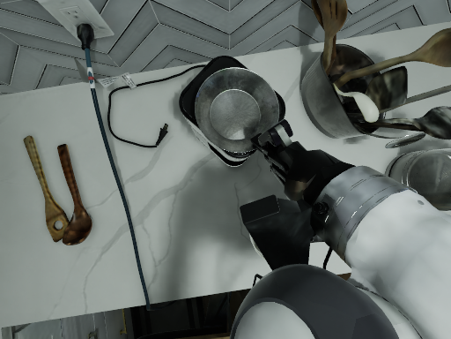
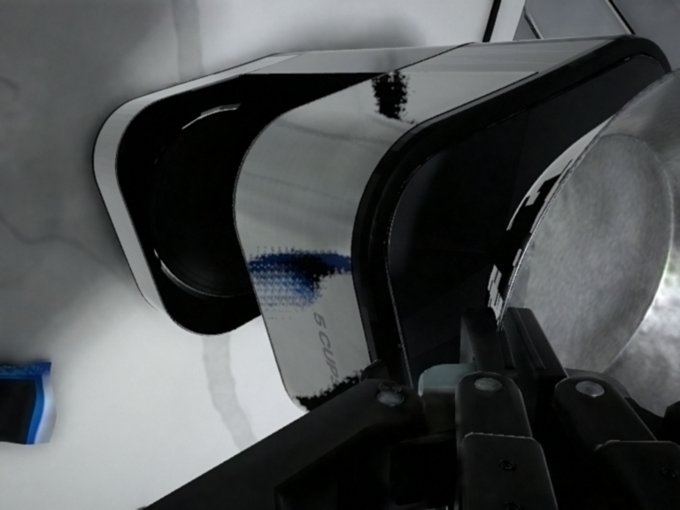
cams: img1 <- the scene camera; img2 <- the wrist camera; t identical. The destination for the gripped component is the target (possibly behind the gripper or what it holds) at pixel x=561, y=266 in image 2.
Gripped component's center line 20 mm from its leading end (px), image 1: [236, 111]
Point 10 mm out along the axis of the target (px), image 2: [586, 272]
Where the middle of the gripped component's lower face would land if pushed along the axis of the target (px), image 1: [234, 118]
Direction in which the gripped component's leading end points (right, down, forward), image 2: [-0.57, -0.30, 0.76]
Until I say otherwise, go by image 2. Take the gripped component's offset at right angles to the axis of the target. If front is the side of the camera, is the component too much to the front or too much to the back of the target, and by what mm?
Too much to the front, 21.1 mm.
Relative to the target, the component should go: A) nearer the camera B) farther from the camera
B
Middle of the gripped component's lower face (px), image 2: [581, 271]
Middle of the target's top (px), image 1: [231, 107]
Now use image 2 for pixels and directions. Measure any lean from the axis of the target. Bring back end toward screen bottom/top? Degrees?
Toward screen top, 6°
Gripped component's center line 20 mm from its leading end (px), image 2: [639, 293]
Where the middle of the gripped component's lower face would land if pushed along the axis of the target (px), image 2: [526, 257]
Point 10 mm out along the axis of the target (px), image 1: [231, 105]
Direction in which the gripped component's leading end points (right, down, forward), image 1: [-0.10, 0.09, 0.99]
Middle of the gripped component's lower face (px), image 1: [235, 115]
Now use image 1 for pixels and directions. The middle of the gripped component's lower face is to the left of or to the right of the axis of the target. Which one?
Right
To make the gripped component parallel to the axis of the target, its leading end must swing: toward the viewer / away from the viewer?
Away
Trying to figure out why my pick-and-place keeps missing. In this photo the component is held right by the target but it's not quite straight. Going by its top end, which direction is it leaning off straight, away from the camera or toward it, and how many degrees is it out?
Away from the camera, 2°
